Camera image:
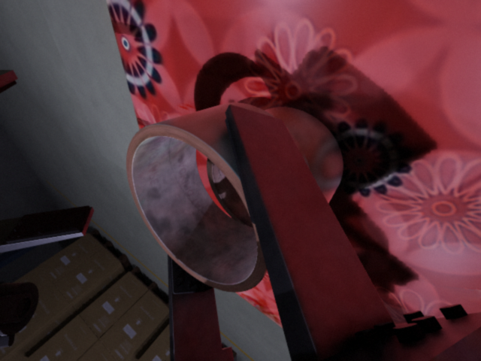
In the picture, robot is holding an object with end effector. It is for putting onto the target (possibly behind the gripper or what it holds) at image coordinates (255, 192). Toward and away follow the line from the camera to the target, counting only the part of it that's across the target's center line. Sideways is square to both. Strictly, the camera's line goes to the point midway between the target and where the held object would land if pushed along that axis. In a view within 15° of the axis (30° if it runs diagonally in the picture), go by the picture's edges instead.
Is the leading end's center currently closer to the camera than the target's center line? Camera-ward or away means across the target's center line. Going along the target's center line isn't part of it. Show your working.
Leading end at x=242, y=175, target at x=255, y=192
Gap along the axis ≈ 9.1 mm
Pushed straight on, it lands at x=250, y=168
Its miss has a component of 13.2 px closer to the camera
Scale that way ≈ 1.03 px/mm
Offset = 13.2 / 1.03 = 12.8 mm
Answer: Yes
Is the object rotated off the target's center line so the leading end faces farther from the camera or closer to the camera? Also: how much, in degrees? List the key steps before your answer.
If it were straight, the object would be seen about 49° from end-on
It's seen about 43° from end-on
Its rear end leans 49 - 43 = 6° closer to the camera, so its leading end points farther from the camera
Answer: 6° farther
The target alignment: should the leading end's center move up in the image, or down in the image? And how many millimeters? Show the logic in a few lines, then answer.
Leading end at x=242, y=175, target at x=255, y=192
Gap along the axis ≈ 9.1 mm
Pushed straight on, it lands at x=250, y=168
Its miss has a component of 20.6 px up in the image
Scale that way ≈ 1.53 px/mm
Offset = 20.6 / 1.53 = 13.5 mm
Answer: 13.5 mm down
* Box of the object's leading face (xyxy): [191, 102, 312, 234]
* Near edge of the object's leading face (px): x=288, y=128
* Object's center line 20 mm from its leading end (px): x=222, y=190
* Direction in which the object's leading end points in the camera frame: [0.56, -0.42, 0.72]
